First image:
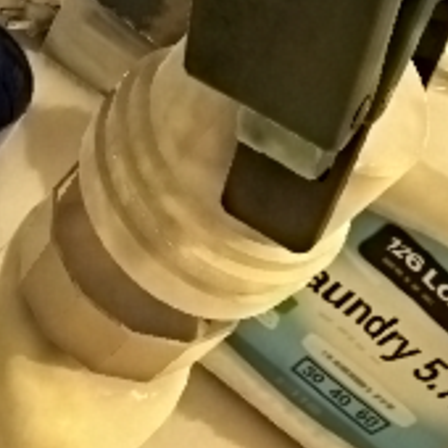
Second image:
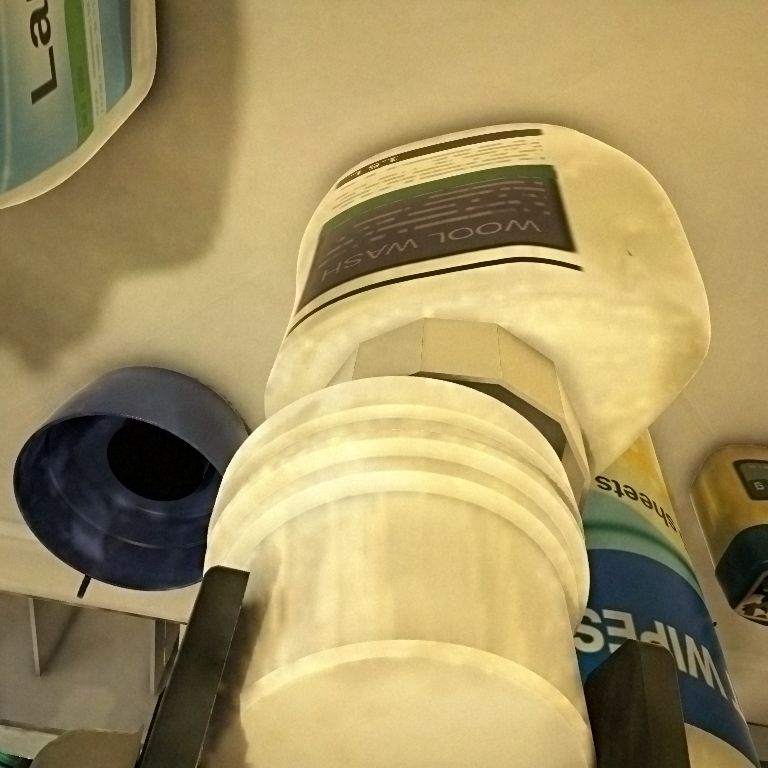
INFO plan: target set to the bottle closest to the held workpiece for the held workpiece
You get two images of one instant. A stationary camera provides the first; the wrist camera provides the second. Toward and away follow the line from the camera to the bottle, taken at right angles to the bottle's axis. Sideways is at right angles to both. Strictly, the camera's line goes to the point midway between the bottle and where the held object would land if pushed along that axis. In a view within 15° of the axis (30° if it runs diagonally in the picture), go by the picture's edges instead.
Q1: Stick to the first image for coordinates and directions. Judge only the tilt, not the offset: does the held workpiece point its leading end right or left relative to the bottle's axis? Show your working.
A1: Leading end at (200, 196)
10 mm back along its center line: (219, 177)
If it were straight, that would be at (218, 175)
The difference has a component of 2.1 px right
At about 3.73 px/mm, that's 2.1 / 3.73 = 0.6 mm
Its back end leans asin(0.6 / 10) = 3° that way, so its leading end points left
So: left
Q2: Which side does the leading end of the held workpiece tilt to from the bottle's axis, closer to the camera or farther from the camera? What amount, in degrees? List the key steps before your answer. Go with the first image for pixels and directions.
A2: Leading end at (200, 196)
10 mm back along its center line: (219, 177)
If it were straight, that would be at (218, 175)
The difference has a component of 1.7 px closer to the camera
At about 2.43 px/mm, that's 1.7 / 2.43 = 0.7 mm
Its back end leans asin(0.7 / 10) = 4° that way, so its leading end points farther from the camera
So: farther, 4°
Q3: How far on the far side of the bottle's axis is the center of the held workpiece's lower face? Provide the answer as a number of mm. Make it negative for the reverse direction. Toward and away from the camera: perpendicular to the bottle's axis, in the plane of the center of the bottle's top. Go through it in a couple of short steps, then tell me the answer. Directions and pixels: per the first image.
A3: The first image: leading end at (200, 196), bottle at (158, 240)
The second image: leading end at (394, 521), bottle at (444, 494)
Let g be the gap along the axis, d the offset away from the first image's camera, and s the offset to the right in the first image
s ≈ 0.7 mm
In the first image it looks 16.8 mm out along the axis: 0.69 g + 0.73 d = 16.8
In the second image it looks -10.5 mm across the axis (right is positive): -0.99 d + 0.17 s = -10.5
Solving: g = 13.0 mm, d = 10.7 mm
So: 10.7
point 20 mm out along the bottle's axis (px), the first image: (193, 200)
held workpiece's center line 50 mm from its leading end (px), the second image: (396, 718)
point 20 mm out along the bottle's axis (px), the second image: (442, 555)
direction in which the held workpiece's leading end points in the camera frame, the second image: [0.00, -0.48, 0.88]
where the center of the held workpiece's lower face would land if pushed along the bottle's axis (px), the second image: (398, 483)
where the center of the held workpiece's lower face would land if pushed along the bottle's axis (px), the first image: (178, 221)
